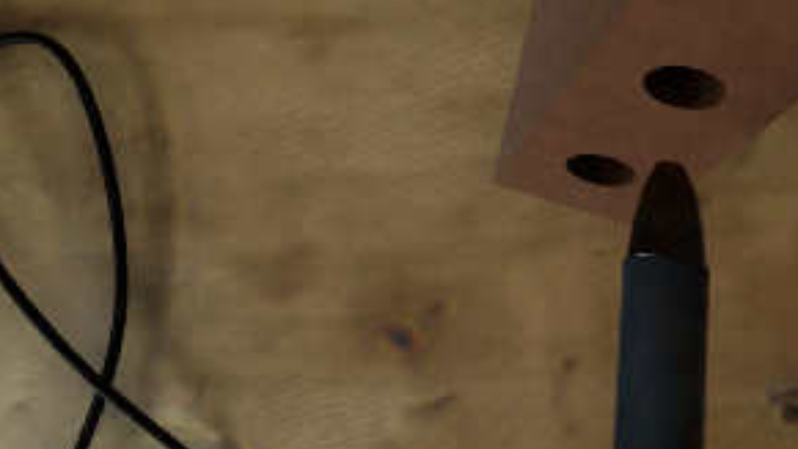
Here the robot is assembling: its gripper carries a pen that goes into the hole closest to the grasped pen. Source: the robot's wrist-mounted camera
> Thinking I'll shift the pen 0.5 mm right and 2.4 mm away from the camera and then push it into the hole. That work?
Not yet. Tilt the pen's rear end 5.7° left and 7.3° towards the camera, pivoting on its leading end. Then make that move, and slide it straight in.
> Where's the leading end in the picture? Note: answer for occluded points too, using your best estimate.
[669, 162]
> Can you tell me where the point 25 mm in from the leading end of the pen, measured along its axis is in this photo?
[661, 374]
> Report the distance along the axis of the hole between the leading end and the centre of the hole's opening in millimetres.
11.9 mm
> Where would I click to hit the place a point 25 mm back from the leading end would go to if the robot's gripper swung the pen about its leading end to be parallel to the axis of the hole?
[639, 366]
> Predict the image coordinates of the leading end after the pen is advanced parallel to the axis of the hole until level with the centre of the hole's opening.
[681, 77]
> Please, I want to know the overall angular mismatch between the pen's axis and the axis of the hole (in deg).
9.2°
